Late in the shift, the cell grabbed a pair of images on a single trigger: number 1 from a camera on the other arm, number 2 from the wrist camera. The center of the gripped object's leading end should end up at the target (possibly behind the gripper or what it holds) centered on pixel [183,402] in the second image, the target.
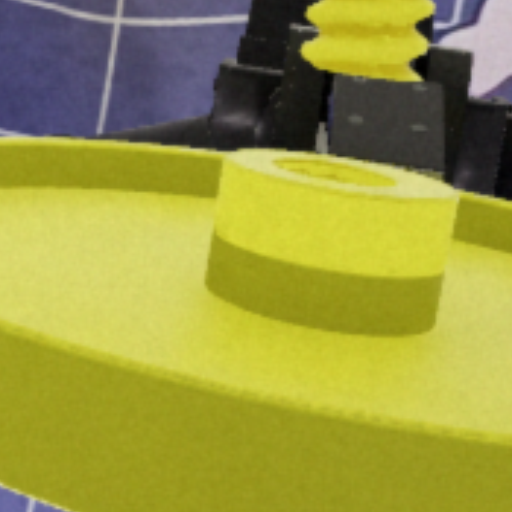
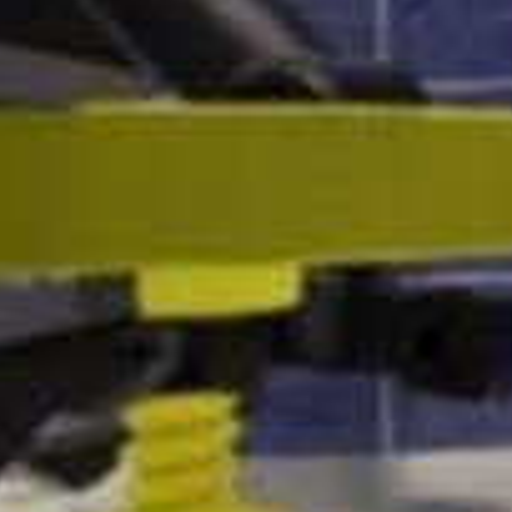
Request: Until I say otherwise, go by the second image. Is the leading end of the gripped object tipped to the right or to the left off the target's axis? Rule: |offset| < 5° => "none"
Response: none

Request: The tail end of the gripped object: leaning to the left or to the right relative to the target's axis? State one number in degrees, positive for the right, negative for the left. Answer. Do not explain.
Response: -1

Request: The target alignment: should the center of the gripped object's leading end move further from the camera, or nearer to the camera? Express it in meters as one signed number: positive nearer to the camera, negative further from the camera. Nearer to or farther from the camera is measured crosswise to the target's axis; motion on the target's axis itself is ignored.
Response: 0.008

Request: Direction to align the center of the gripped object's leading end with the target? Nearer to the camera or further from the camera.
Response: Nearer
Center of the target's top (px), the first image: (364, 72)
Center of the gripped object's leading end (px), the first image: (339, 172)
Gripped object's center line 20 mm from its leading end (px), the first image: (321, 279)
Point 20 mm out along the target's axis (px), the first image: (347, 179)
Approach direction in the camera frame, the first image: [0.12, -0.98, -0.15]
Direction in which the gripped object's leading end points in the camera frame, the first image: [0.13, -0.98, -0.16]
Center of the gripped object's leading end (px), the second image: (195, 307)
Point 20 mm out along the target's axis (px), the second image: (187, 299)
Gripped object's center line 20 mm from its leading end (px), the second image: (197, 209)
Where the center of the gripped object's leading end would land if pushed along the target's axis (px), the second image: (192, 395)
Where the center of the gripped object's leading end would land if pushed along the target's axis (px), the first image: (355, 74)

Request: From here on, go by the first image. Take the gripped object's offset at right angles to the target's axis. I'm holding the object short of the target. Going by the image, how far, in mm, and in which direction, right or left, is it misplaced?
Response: 2 mm, left

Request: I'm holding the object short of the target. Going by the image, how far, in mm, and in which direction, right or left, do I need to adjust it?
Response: 2 mm, right
